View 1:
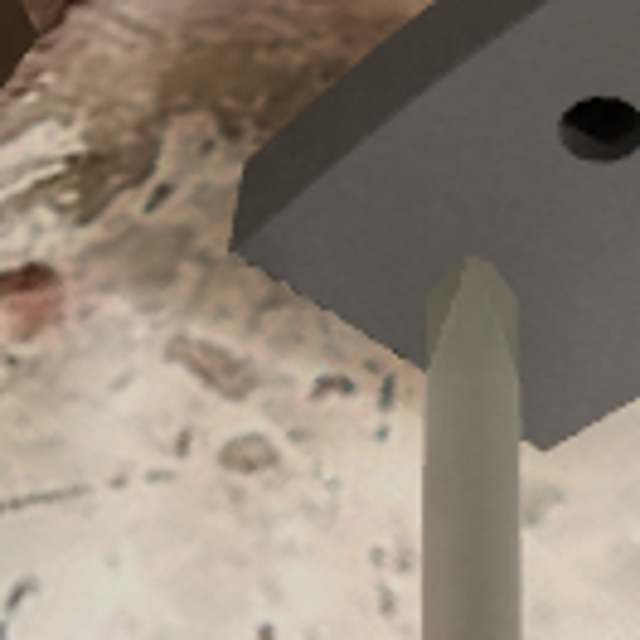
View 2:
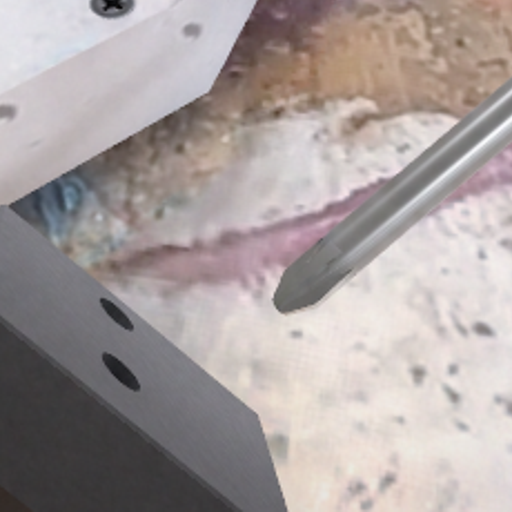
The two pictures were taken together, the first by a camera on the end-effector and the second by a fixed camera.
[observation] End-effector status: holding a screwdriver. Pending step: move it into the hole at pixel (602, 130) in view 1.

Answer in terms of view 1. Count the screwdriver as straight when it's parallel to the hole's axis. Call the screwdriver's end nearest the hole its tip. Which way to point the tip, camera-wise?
Away from the camera.
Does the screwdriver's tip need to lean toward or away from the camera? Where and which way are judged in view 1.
It needs to lean away from the camera.
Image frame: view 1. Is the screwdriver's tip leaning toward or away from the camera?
It's leaning toward the camera.
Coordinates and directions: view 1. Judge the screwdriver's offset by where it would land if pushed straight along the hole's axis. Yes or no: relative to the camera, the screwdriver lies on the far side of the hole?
No
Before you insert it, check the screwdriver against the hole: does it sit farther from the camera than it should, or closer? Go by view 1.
Closer
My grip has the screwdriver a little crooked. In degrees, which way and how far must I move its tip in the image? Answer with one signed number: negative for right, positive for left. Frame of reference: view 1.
2°
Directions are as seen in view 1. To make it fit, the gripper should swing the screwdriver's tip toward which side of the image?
Left
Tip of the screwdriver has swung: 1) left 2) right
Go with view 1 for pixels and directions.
2
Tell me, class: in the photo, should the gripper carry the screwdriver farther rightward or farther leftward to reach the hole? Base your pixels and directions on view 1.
It should carry it farther rightward.
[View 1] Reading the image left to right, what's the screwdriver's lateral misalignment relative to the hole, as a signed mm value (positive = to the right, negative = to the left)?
-9.6 mm
